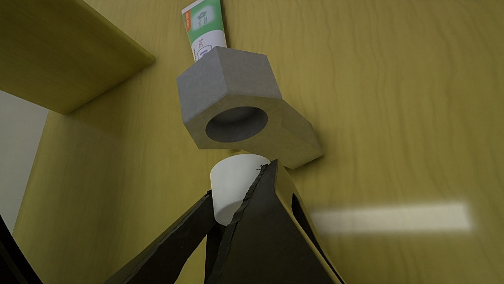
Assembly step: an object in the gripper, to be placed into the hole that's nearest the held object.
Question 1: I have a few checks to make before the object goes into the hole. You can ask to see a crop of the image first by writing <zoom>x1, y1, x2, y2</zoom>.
<zoom>140, 100, 300, 260</zoom>
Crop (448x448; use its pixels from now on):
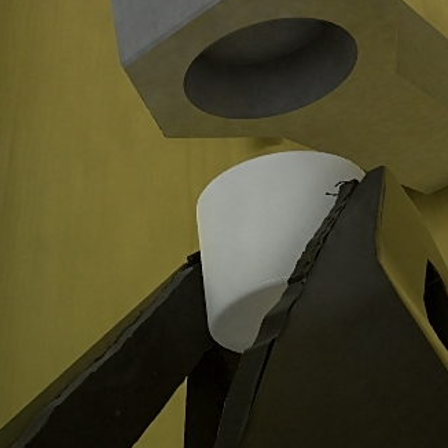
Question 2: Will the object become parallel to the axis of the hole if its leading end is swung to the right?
no
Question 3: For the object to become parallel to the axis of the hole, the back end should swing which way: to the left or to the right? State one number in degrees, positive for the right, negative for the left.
4
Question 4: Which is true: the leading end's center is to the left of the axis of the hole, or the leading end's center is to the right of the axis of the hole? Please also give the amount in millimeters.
3 mm left
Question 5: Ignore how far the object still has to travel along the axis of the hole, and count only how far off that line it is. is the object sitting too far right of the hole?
no
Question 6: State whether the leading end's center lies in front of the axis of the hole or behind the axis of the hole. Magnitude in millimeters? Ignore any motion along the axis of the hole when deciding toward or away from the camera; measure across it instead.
5 mm behind
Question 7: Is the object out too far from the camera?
Yes
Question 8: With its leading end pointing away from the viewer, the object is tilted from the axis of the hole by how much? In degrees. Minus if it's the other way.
10
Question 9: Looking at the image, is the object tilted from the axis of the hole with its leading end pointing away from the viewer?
yes
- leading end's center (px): (284, 201)
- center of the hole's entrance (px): (272, 73)
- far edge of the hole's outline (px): (281, 114)
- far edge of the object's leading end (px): (294, 243)
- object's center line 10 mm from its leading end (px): (294, 263)
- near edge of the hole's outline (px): (260, 22)
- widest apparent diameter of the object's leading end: 176 px
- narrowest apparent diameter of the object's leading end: 93 px
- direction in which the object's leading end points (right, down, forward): [-0.16, -0.78, 0.61]
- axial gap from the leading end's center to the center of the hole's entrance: 18 mm
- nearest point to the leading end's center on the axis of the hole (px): (300, 182)
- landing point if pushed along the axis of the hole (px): (257, 94)
